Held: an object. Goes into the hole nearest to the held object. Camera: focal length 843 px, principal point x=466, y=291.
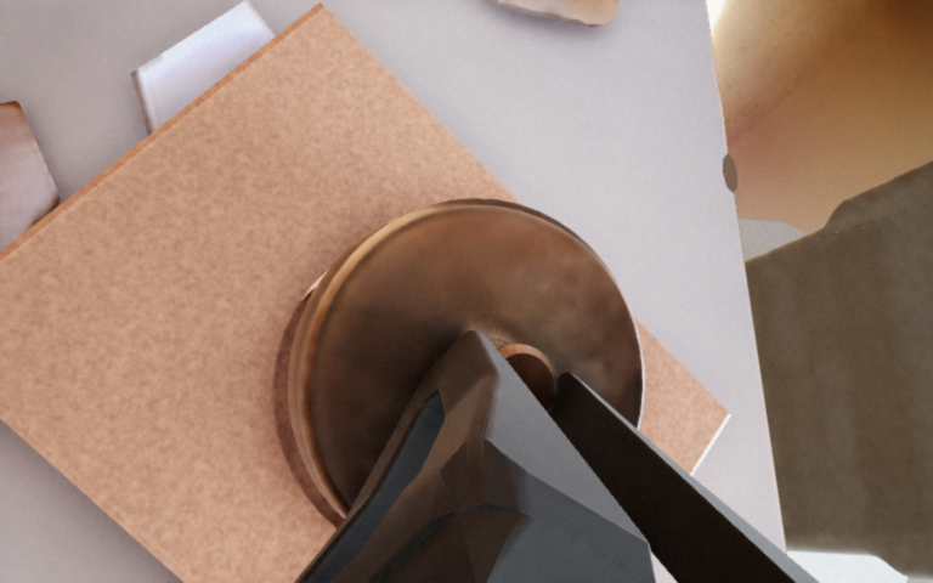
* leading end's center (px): x=461, y=380
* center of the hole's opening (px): x=438, y=392
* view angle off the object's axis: 22°
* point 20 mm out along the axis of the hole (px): x=472, y=377
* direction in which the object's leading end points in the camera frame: [-0.38, 0.05, 0.93]
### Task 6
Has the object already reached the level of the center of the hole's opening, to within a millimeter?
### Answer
no
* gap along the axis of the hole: 1.41 cm
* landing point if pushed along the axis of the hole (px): x=438, y=390
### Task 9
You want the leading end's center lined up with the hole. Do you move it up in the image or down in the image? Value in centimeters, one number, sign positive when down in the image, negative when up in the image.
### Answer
0.03
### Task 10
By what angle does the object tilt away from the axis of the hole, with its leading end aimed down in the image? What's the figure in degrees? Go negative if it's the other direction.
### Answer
-11
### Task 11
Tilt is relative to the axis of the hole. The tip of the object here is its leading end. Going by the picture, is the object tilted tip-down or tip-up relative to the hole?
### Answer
tip-up
